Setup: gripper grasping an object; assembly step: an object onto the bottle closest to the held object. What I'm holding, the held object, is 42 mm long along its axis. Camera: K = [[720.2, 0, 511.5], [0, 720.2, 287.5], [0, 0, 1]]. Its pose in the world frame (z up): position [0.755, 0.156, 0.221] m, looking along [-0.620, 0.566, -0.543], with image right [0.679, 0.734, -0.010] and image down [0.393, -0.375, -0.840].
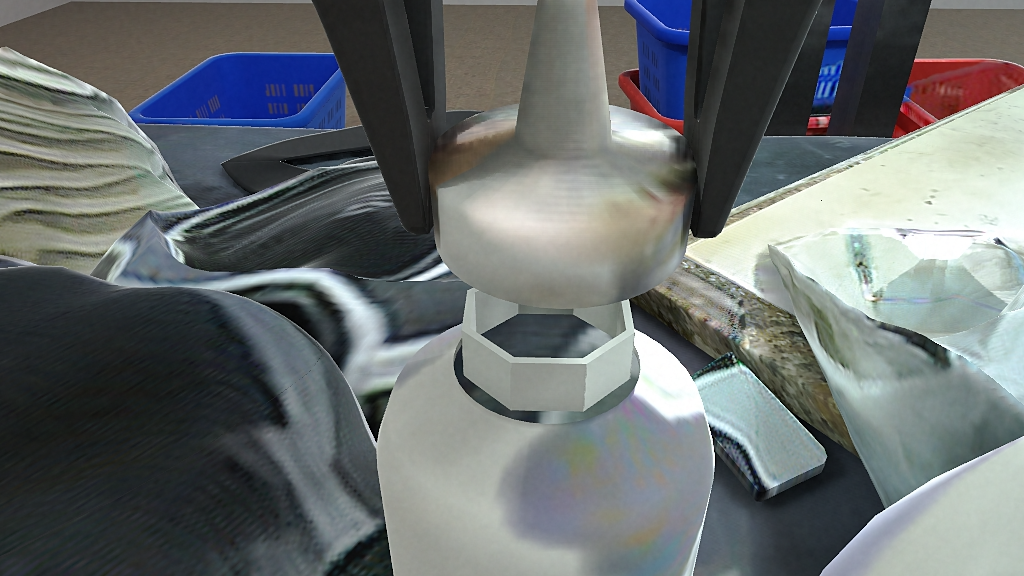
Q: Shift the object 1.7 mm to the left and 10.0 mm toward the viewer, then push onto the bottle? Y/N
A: No. That move goes the wrong way. Swing the object's tail end 5° away from the viewer, pivoting on its bottom. Move the object 1.7 mm to the left and 10.0 mm away from the viewer. Then push it straight on.

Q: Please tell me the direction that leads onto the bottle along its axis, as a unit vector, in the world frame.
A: [0.00, 0.00, -1.00]

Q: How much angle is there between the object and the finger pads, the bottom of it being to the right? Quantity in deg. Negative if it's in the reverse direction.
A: -1

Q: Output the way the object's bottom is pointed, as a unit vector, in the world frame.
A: [-0.07, 0.07, -1.00]

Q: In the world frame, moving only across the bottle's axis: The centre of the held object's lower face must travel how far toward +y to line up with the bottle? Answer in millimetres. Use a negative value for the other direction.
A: 6.1

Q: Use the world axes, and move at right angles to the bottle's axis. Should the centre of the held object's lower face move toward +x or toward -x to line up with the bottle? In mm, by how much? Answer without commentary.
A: -x, 8.2 mm

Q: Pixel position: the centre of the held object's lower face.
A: (559, 233)

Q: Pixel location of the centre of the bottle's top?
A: (547, 309)

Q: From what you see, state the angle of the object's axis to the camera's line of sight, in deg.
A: 56°

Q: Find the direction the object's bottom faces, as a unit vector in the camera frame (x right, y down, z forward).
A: [0.01, 0.79, 0.62]

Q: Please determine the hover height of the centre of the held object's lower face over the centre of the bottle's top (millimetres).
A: 20.9 mm

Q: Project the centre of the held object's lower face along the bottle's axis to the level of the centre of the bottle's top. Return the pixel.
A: (556, 344)
